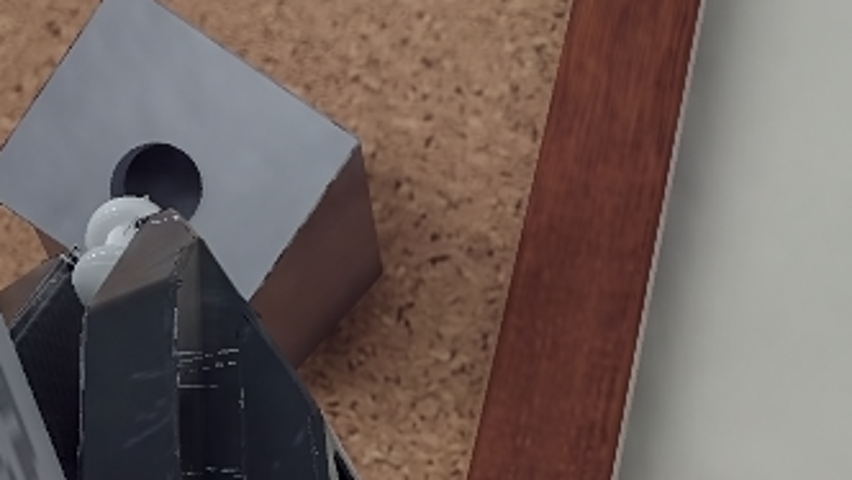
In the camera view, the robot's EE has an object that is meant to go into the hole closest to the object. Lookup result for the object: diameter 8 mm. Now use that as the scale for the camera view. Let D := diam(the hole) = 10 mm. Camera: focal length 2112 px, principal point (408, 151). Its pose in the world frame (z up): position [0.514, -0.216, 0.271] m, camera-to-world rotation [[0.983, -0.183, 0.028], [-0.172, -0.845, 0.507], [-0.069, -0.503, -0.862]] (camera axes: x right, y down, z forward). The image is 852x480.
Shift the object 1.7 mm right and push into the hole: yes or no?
No. That move goes the wrong way. Swing the object's back end 2 degrees right and 18 degrees up in the image, pivoting on its leading end. Move the object 1.7 mm left. Then push it straight in.
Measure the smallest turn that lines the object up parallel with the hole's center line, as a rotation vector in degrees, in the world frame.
[-17, 5, 3]
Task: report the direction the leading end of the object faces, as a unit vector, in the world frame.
[0.10, 0.74, -0.66]
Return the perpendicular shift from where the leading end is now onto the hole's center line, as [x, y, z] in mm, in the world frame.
[-1.6, 0.3, 0.2]
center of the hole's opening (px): (156, 188)
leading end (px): (147, 195)
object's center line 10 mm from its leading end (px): (133, 231)
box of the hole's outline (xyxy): [110, 142, 202, 234]
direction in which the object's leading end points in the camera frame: [0.01, -0.31, 0.95]
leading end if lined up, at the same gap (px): (129, 195)
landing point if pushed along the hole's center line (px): (171, 188)
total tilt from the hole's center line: 18 degrees
